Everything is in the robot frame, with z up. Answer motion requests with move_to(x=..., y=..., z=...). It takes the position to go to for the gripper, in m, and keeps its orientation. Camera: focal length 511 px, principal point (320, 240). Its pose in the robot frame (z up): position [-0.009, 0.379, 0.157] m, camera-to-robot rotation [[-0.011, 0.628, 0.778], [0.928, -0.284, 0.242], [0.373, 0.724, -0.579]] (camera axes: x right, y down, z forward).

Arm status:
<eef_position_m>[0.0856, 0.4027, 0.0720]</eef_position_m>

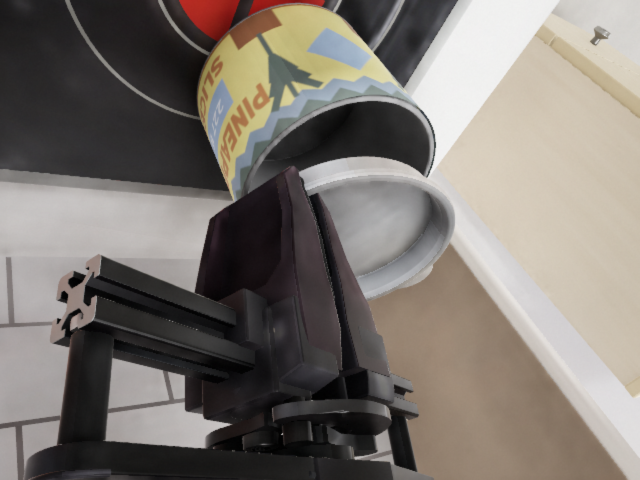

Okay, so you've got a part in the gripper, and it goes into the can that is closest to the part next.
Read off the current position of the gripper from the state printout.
[0.0856, 0.4027, 0.0720]
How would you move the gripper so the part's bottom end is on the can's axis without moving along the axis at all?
move_to(x=0.0782, y=0.4069, z=0.0720)
